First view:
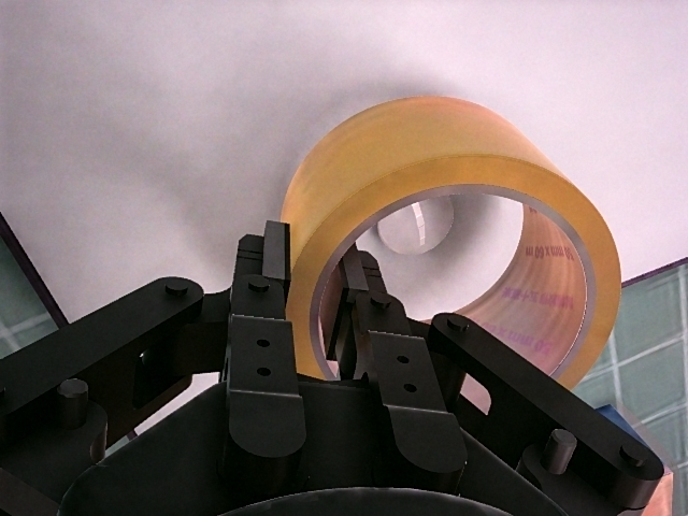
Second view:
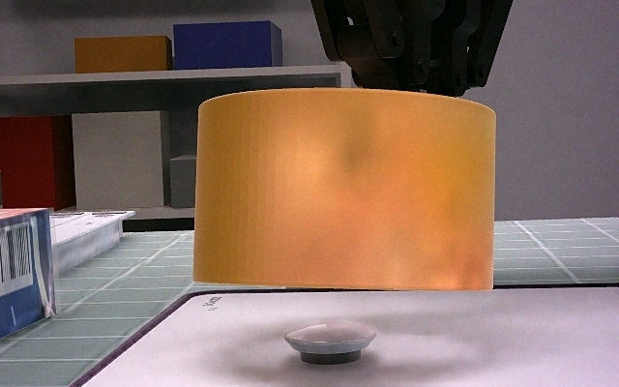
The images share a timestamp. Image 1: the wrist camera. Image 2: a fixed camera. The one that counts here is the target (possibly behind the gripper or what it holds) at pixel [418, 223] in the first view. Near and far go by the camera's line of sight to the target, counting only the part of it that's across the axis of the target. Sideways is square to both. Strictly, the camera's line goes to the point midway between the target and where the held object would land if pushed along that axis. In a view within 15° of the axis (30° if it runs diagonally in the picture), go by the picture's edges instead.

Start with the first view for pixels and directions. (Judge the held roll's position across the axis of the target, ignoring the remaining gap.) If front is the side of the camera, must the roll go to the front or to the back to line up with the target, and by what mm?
To the back, 5 mm.

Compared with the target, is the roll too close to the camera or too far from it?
Too close

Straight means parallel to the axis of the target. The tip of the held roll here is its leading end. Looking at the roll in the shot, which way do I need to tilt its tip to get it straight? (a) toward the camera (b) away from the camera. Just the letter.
a

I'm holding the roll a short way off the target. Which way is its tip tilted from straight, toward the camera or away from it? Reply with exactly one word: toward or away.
away

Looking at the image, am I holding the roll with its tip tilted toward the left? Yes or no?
No

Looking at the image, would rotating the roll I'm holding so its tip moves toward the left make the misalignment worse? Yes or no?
No

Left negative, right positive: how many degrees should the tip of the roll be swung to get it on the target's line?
-7°

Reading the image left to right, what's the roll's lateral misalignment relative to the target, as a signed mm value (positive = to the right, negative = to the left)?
-2 mm

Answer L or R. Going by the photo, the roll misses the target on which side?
L
